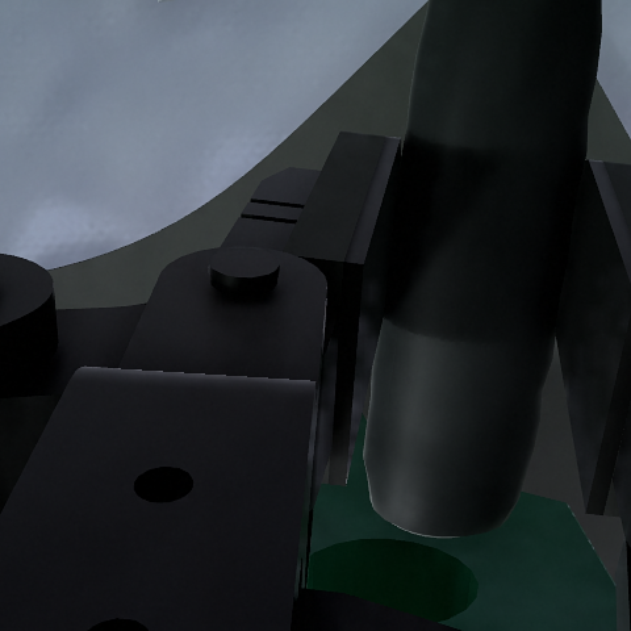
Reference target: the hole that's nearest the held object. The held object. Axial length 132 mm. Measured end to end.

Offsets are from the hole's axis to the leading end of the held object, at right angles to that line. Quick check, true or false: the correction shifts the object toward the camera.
False
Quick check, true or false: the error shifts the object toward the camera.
True
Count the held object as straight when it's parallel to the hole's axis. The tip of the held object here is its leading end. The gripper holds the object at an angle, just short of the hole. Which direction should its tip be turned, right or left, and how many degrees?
Right, 3 degrees
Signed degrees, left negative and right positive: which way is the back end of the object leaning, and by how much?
+3°
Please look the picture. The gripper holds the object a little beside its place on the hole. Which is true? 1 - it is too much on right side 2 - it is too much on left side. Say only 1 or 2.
1
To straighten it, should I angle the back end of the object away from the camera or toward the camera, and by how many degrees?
Away from the camera, 5 degrees
